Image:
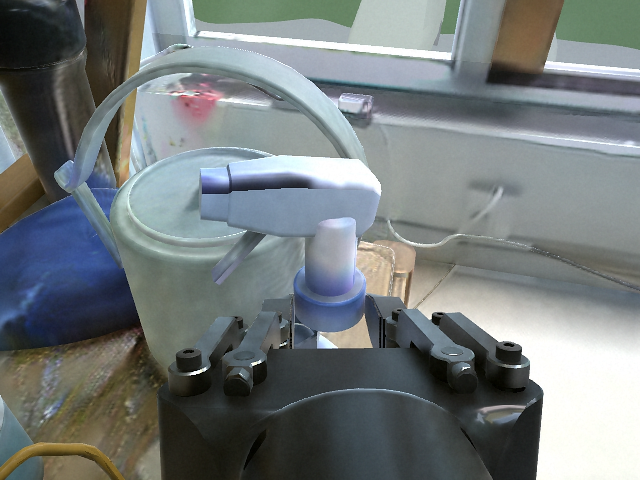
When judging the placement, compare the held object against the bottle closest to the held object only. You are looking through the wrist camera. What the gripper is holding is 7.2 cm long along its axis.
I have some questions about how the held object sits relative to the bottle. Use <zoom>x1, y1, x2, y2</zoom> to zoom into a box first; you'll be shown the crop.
<zoom>140, 90, 450, 400</zoom>
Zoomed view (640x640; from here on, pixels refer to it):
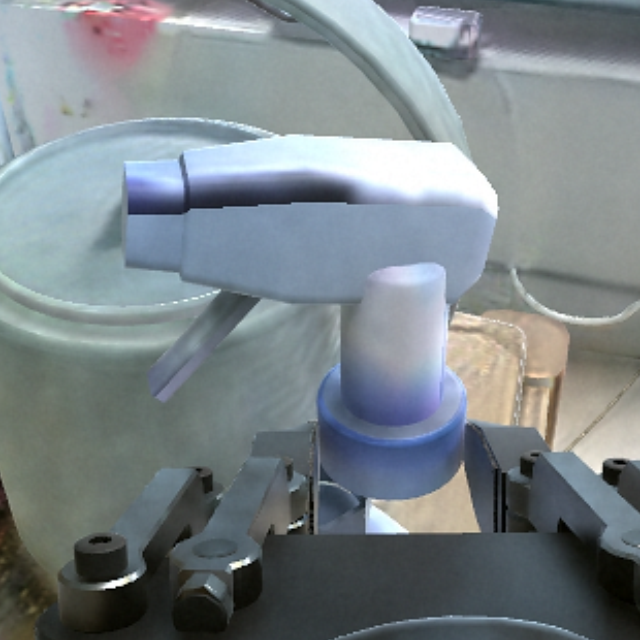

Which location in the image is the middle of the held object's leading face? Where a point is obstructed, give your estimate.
(390, 448)

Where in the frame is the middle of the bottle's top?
(313, 483)

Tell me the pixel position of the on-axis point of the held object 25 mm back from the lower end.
(392, 358)

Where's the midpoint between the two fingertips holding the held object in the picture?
(389, 429)

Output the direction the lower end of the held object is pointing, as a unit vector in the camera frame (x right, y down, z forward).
[-0.01, 0.82, 0.57]

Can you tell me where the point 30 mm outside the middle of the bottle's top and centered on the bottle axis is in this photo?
(309, 388)

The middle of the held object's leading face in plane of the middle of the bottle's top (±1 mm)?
no

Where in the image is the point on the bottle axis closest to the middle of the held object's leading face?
(312, 454)

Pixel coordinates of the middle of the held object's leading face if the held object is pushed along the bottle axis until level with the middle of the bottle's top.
(389, 478)

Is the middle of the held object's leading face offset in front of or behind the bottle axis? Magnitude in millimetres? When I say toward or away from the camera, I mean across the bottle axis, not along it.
1.6 mm behind

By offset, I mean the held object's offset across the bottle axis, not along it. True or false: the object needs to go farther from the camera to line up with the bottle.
False

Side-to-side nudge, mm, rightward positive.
-17.3 mm

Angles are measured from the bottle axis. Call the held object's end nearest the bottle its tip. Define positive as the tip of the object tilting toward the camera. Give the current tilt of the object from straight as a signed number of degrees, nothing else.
5
